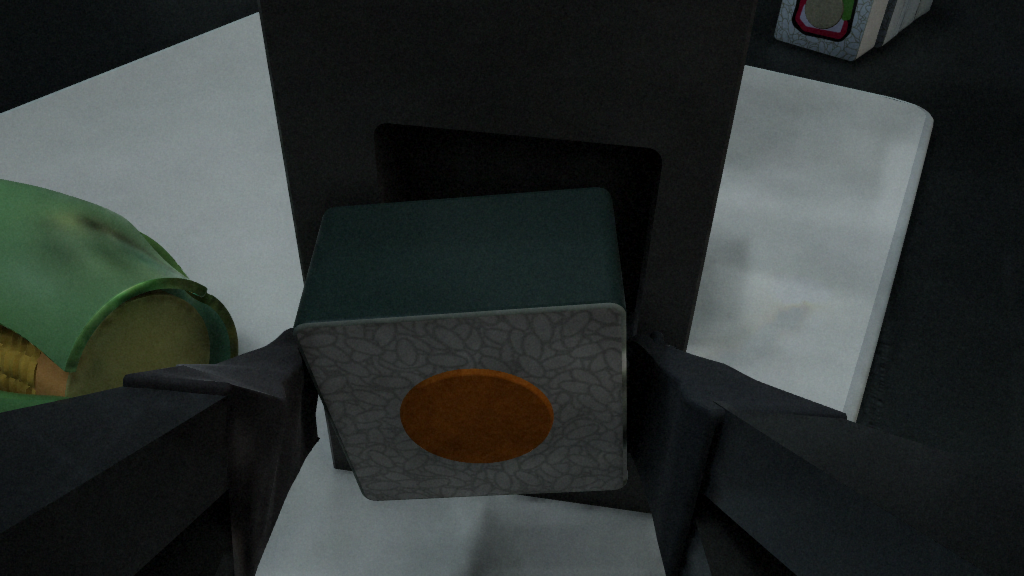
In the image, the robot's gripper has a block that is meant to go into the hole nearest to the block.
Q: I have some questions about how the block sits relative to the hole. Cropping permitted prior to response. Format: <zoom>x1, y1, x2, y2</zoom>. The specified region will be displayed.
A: <zoom>180, 0, 750, 570</zoom>
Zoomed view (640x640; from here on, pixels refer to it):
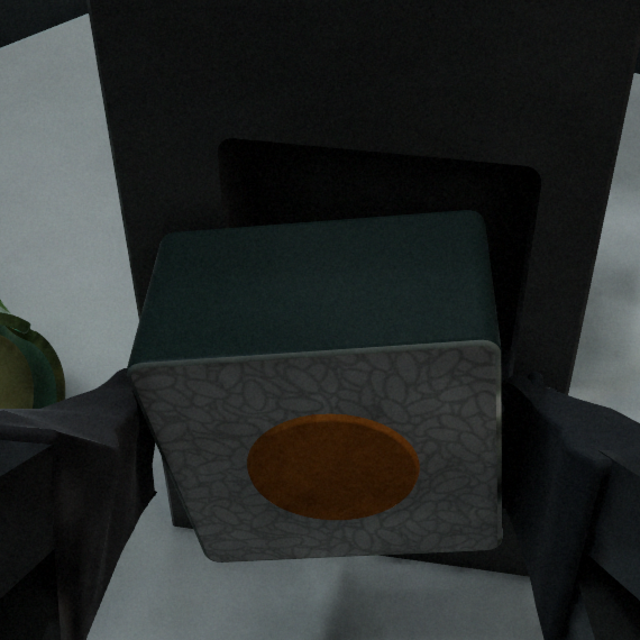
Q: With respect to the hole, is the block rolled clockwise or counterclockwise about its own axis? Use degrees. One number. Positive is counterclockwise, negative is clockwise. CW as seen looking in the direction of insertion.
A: 6.6
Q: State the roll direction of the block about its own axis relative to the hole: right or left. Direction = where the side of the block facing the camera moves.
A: Left
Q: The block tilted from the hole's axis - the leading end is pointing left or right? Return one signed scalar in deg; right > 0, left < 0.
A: -10.1
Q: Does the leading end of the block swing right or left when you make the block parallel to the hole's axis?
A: Right
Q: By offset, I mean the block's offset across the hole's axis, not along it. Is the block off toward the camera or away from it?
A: away
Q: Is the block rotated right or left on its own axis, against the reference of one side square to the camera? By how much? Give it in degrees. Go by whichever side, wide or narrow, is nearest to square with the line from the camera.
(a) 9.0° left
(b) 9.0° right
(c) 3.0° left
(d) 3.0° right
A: a
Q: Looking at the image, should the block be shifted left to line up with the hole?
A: No
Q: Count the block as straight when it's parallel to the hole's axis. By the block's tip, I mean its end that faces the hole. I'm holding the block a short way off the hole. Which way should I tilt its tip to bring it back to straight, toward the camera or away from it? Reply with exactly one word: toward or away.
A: away
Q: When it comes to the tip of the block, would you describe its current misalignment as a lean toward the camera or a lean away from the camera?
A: Toward
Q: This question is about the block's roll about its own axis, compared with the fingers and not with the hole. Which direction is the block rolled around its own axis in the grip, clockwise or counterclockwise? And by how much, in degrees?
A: Counterclockwise, 11.6°
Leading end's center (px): [339, 328]
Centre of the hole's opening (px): [372, 287]
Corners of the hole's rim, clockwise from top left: [216, 136], [544, 167], [506, 415], [237, 382]
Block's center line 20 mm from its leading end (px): [334, 457]
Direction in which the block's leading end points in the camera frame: [0.01, -0.71, 0.71]
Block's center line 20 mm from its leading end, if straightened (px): [305, 439]
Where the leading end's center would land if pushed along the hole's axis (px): [347, 302]
